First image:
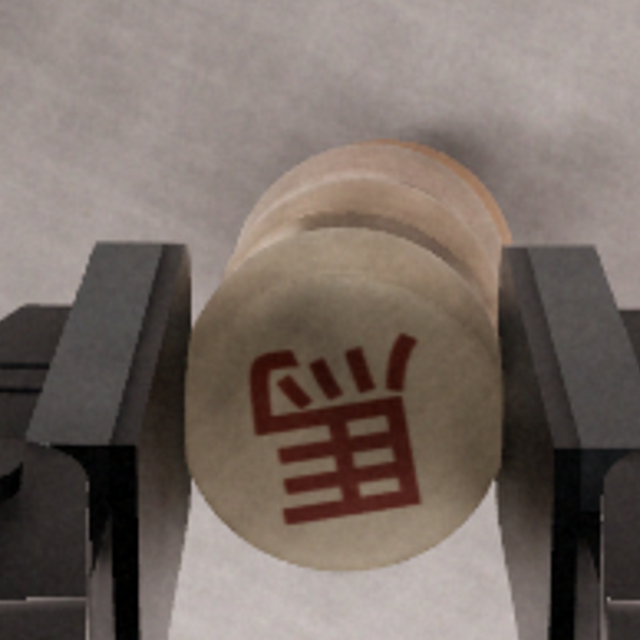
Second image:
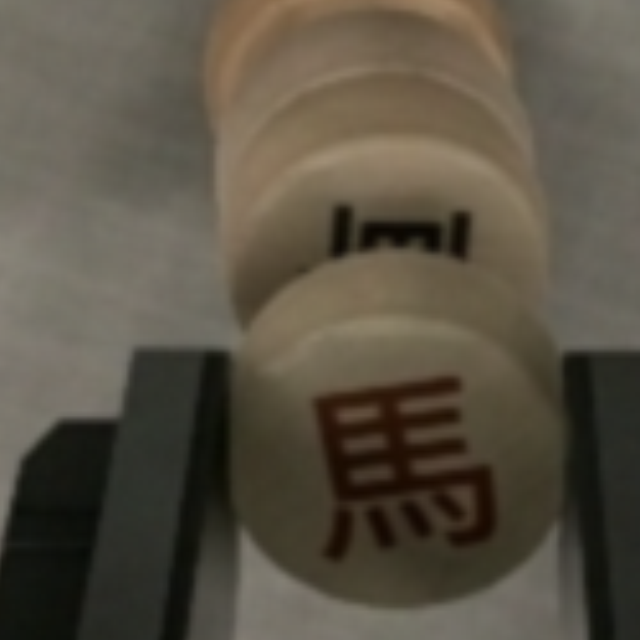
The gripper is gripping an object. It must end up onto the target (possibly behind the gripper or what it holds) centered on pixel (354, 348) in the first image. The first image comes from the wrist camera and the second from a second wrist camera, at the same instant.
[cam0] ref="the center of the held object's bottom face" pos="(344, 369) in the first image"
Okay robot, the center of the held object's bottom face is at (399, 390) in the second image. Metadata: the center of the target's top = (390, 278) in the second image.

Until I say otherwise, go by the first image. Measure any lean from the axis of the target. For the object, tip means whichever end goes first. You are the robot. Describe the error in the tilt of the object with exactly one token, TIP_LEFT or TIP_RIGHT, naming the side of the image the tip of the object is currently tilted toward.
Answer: TIP_LEFT
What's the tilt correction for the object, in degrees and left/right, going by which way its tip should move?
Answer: 7° right
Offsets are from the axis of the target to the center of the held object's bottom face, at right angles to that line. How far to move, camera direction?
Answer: 2 mm away from the camera.
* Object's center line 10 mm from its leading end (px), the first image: (343, 425)
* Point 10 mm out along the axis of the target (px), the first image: (341, 392)
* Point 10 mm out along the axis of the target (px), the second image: (402, 355)
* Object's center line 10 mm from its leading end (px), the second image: (397, 468)
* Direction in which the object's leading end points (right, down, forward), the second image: [0.02, -0.47, 0.88]
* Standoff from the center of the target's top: 11 mm
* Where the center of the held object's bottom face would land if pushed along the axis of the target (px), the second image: (386, 304)
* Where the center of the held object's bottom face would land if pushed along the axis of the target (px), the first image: (358, 322)
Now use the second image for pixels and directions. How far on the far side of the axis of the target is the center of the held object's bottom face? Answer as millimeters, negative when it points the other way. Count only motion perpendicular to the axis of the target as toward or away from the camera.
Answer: 2
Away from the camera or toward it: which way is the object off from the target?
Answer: away
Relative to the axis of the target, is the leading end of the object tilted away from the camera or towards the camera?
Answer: Away
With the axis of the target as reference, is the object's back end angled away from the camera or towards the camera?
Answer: Towards
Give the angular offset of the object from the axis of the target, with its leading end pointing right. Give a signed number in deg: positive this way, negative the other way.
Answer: 5
